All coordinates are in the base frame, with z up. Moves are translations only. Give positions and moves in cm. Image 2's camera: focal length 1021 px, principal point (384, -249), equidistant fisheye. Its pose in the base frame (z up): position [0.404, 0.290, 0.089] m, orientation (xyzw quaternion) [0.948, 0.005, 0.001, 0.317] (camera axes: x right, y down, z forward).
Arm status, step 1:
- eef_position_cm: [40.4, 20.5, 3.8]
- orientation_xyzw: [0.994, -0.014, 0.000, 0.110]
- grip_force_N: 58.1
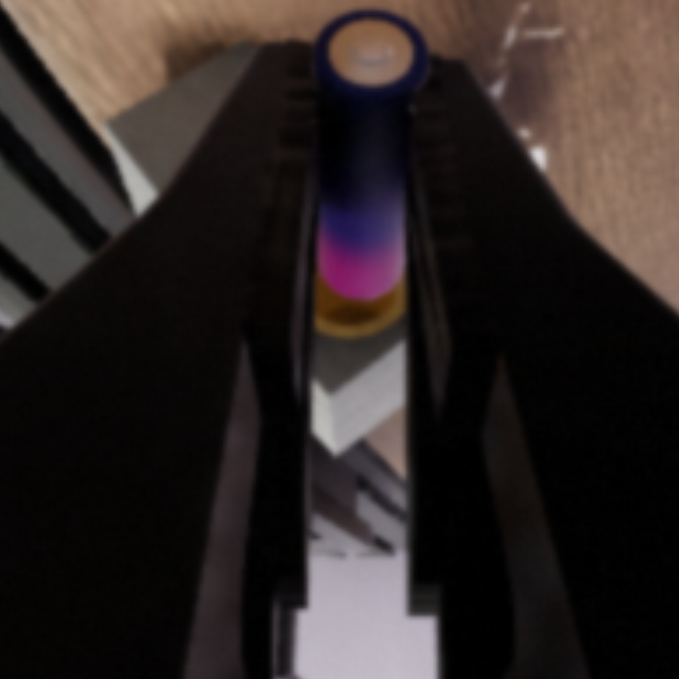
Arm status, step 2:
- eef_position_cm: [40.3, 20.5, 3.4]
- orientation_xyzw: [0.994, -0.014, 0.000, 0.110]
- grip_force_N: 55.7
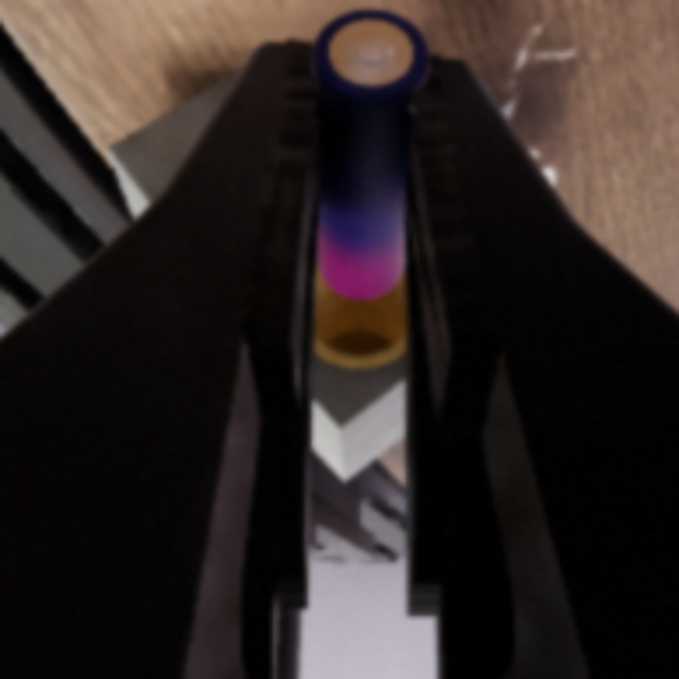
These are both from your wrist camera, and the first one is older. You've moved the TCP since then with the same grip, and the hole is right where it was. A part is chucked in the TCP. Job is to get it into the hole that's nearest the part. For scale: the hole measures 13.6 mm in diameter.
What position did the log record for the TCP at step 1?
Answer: [40.4, 20.5, 3.8]

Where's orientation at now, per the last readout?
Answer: [0.994, -0.014, 0.000, 0.110]

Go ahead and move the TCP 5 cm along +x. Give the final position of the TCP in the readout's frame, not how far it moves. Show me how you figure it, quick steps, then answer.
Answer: Now at [40.3, 20.5, 3.4]
Move by [5.0, 0.0, 0.0]
x: 40.3 + 5.0 = 45.3
y: 20.5 + 0.0 = 20.5
z: 3.4 + 0.0 = 3.4
So: [45.3, 20.5, 3.4]
